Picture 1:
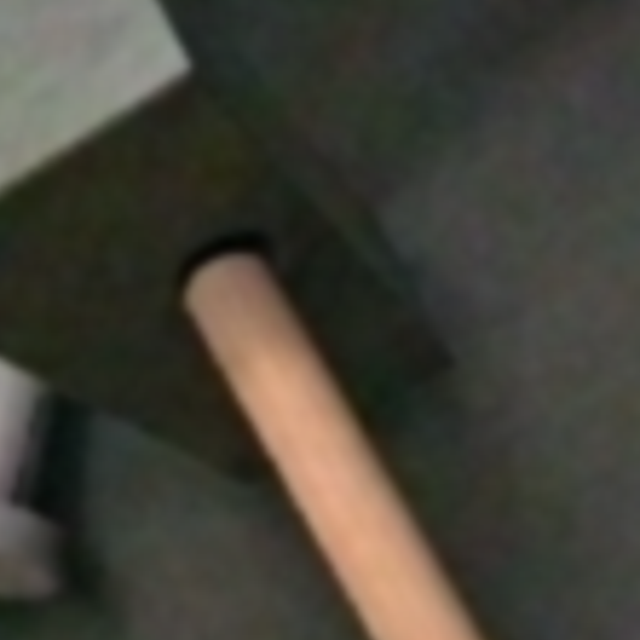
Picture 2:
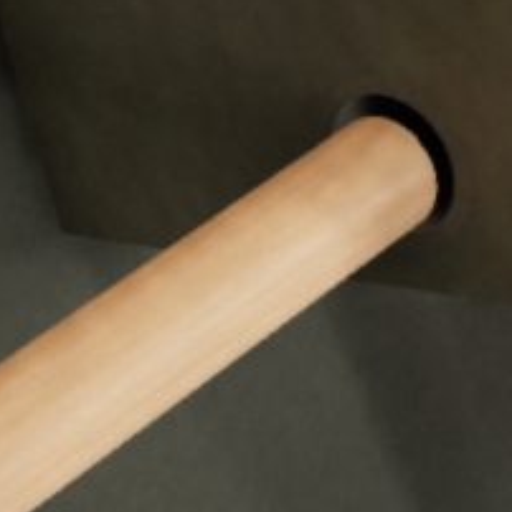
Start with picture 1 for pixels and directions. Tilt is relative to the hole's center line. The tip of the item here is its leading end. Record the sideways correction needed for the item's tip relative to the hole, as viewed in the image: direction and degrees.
Right, 2.5°
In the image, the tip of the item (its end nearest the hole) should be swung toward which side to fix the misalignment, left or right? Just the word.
right
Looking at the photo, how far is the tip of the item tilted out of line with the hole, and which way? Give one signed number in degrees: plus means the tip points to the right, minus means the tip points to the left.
-2.5°
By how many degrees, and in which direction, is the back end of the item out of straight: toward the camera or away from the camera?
2.4°, away from the camera
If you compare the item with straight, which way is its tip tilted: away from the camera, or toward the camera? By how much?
Toward the camera, 2.4 degrees
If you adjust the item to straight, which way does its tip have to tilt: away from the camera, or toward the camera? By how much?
Away from the camera, 2.4 degrees
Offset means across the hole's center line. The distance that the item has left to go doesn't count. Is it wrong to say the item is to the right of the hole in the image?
Yes
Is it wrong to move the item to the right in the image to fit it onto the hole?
No
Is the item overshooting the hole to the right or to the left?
left
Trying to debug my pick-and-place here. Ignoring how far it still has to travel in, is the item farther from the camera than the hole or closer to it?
Closer
